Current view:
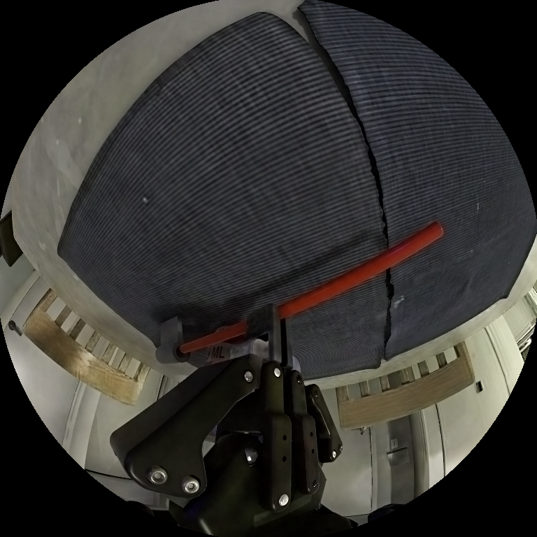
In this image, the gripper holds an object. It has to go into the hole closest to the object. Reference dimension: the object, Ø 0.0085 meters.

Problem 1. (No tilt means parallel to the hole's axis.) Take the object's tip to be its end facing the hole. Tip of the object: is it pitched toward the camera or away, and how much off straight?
Away, 2.9°
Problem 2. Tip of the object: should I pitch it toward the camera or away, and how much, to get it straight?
Toward, 2.9°
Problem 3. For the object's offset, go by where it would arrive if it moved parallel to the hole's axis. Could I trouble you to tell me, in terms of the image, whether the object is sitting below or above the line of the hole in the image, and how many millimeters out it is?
Above, 2 mm
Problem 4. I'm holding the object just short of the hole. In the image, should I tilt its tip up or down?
Up
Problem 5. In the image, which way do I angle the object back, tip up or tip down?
Tip up
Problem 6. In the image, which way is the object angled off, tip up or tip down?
Tip down
